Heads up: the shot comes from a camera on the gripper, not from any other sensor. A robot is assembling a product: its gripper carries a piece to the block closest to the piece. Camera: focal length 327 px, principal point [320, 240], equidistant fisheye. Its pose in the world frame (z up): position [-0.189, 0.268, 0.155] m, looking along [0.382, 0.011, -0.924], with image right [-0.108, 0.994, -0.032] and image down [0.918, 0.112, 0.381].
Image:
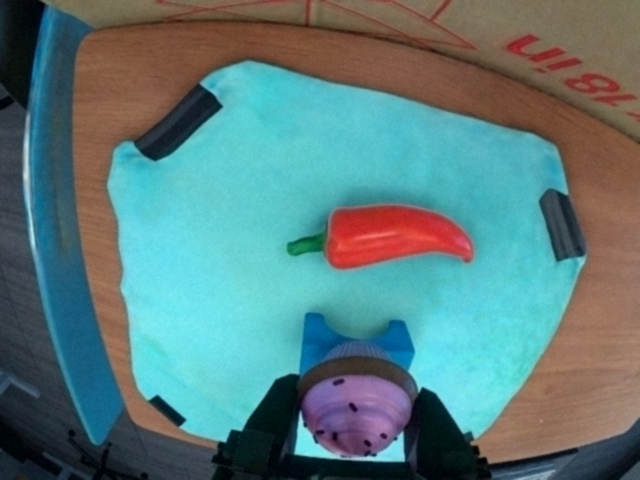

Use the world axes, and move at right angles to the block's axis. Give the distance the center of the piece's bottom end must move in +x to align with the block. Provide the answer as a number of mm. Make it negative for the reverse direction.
+14.5

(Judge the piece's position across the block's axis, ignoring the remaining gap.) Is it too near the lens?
Yes

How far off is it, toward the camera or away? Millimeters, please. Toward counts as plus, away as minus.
+14.7 mm

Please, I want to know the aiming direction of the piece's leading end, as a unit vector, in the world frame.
[-0.01, 0.07, -1.00]

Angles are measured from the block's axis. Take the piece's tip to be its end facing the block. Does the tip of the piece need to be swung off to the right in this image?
No.

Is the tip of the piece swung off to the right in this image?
Yes.

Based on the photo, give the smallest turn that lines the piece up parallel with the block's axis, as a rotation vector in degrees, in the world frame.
[-4, -1, 0]
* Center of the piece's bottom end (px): [357, 363]
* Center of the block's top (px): [356, 370]
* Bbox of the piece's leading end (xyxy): [325, 338, 390, 384]
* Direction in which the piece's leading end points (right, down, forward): [0.11, -0.38, 0.92]
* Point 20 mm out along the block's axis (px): [358, 399]

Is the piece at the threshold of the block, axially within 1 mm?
No
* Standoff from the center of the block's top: 9.7 mm
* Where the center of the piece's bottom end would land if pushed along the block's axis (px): [356, 350]
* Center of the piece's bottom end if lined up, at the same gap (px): [357, 383]
